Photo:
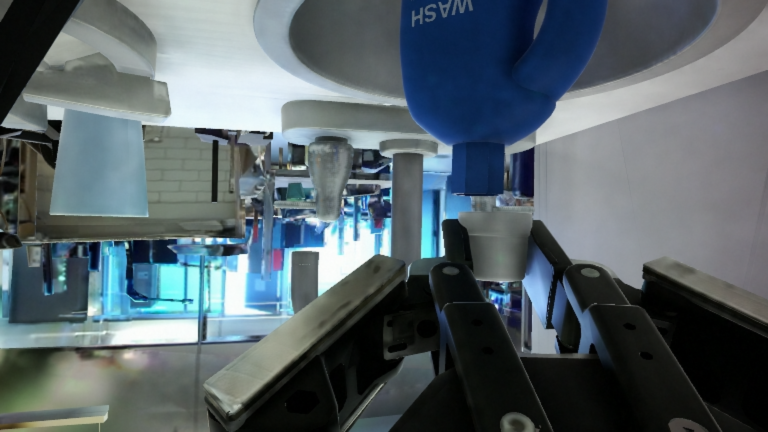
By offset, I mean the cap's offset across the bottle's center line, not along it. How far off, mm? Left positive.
-6.2 mm
